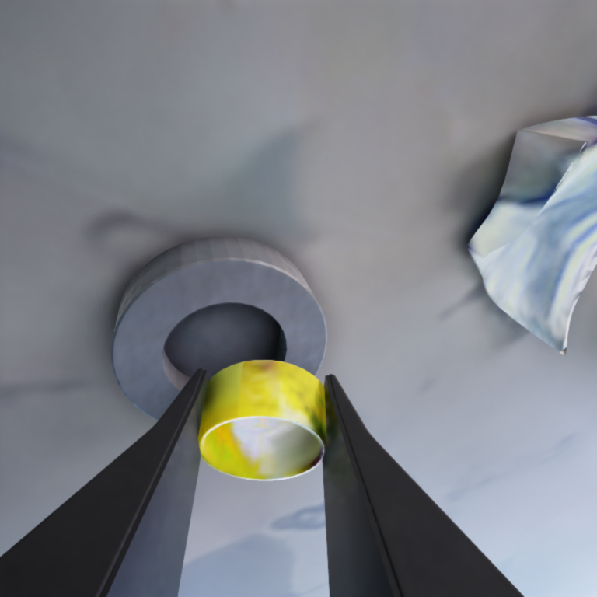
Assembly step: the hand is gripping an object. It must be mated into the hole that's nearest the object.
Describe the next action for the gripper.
Swing the object's rear end 15° to the right and 9° nearer to the camera, pivoting on its leading end. Shift the object 9 mm to the left and 6 mm nearer to the camera. Then slide it straight in.
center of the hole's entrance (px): [226, 355]
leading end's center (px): [266, 397]
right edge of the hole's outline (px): [286, 341]
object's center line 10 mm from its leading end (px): [264, 426]
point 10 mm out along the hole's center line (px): [230, 374]
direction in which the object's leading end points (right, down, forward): [0.00, -0.65, 0.76]
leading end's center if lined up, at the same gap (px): [233, 391]
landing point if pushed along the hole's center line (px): [256, 363]
